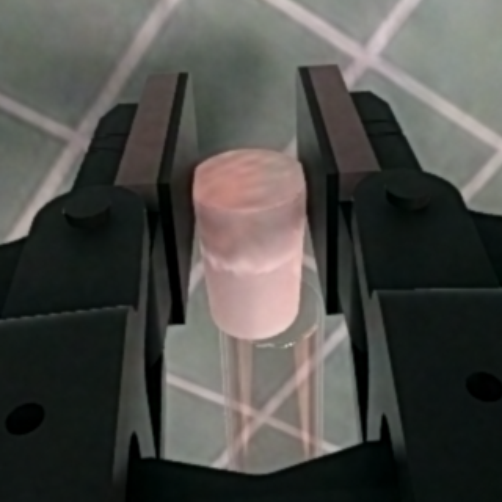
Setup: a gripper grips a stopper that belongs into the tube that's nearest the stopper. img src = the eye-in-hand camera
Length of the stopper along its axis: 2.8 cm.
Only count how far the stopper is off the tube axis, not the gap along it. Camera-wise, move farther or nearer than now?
Farther

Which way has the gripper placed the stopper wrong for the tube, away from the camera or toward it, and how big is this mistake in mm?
Toward the camera, 3.1 mm.

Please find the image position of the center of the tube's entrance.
[271, 306]

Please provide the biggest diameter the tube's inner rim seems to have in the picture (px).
97 px

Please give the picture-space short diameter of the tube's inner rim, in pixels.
68 px

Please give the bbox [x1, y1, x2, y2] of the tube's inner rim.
[222, 274, 319, 342]

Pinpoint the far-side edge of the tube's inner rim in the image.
[269, 274]

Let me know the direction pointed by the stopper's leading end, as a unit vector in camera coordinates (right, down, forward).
[0.02, 0.91, 0.41]

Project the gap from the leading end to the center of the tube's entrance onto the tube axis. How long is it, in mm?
2.3 mm

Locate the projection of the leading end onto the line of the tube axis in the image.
[270, 296]

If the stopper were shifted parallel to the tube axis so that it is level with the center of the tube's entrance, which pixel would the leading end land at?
[255, 319]

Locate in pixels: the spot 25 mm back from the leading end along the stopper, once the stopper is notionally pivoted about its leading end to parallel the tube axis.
[250, 192]
